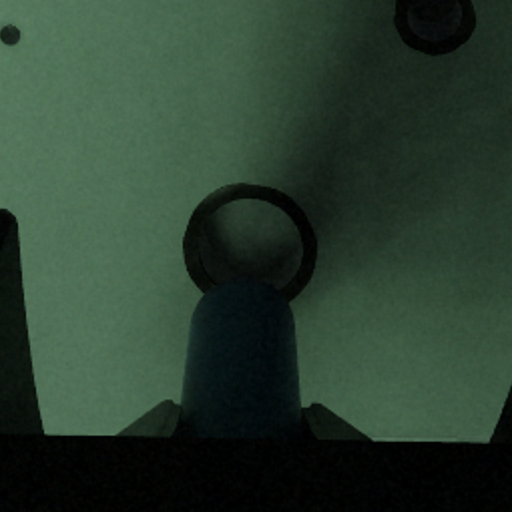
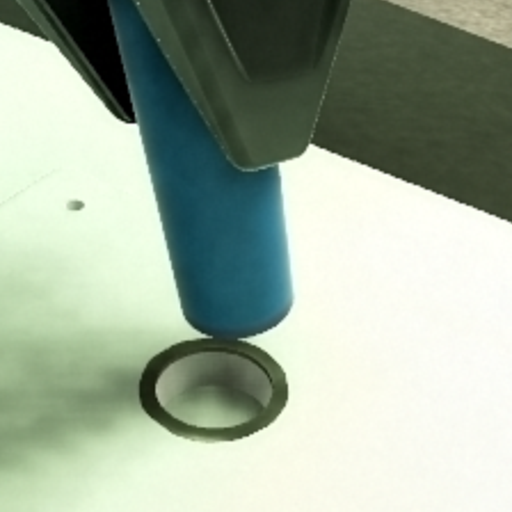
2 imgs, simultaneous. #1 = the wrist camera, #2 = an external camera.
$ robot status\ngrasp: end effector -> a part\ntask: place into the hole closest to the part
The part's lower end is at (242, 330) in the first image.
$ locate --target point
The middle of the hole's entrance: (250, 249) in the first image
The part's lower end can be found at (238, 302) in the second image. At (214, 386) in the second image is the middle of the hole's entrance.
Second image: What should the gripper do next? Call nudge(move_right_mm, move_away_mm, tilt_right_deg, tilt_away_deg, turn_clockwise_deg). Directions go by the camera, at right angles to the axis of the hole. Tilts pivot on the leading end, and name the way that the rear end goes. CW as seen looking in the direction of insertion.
nudge(-3.2, -4.3, 9, 3, 0)
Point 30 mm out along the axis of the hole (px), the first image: (229, 373)
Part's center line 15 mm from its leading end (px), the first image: (241, 384)
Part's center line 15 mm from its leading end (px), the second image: (223, 216)
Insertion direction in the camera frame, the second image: [-0.11, 0.69, 0.72]
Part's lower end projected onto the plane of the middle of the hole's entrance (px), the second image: (236, 366)
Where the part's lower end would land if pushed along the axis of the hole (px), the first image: (250, 281)
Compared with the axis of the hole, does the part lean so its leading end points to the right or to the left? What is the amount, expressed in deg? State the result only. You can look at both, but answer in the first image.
4° left
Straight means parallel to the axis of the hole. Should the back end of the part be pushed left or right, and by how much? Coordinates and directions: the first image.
Left, 4°
